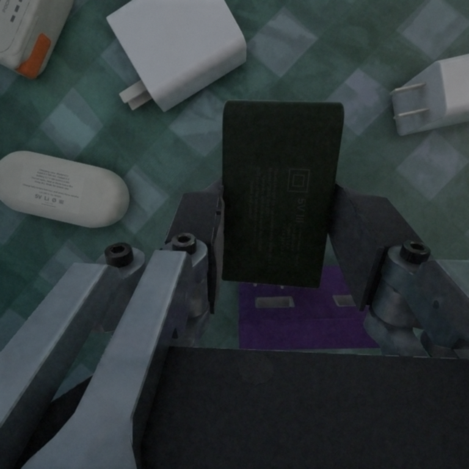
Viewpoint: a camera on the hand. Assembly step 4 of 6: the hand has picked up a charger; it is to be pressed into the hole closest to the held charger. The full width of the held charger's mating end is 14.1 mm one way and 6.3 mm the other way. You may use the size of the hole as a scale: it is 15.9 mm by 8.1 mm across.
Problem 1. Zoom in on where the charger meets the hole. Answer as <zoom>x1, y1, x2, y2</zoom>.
<zoom>140, 180, 320, 360</zoom>
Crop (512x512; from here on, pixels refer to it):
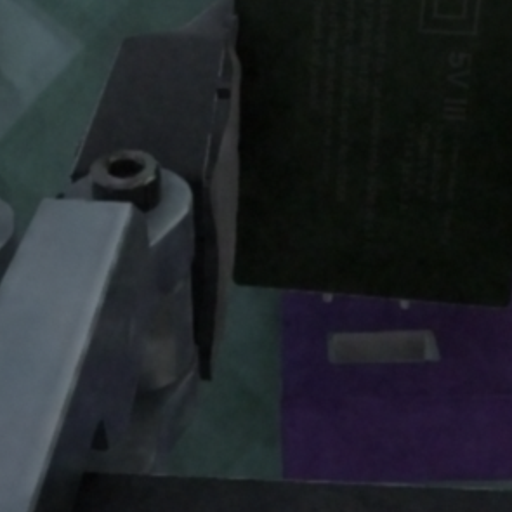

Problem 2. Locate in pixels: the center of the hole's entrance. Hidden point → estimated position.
(381, 346)

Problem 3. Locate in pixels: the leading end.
(366, 297)

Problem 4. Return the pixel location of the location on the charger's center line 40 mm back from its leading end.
(383, 66)

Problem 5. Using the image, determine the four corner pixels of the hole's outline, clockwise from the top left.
(333, 333), (425, 331), (433, 359), (335, 361)

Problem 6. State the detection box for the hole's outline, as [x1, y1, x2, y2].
[333, 331, 433, 361]

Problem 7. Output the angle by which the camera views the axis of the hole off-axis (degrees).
56 degrees

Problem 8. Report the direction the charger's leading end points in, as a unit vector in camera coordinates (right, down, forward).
[-0.02, 0.93, 0.38]

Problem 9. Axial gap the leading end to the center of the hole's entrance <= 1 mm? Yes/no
no

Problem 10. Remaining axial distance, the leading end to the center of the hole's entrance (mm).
7.8 mm

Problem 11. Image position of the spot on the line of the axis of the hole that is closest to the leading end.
(382, 306)

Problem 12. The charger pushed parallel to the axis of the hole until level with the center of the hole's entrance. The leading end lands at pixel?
(365, 336)

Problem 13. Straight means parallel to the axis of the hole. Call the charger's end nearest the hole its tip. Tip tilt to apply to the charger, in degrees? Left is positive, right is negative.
-3°

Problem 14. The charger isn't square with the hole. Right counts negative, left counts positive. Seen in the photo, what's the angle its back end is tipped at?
-3°

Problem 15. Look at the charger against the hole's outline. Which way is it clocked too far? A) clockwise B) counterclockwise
A

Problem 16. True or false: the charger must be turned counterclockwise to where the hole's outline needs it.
True

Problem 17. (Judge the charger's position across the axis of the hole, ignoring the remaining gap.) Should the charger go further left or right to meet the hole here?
right

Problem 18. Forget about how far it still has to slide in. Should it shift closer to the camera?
Yes
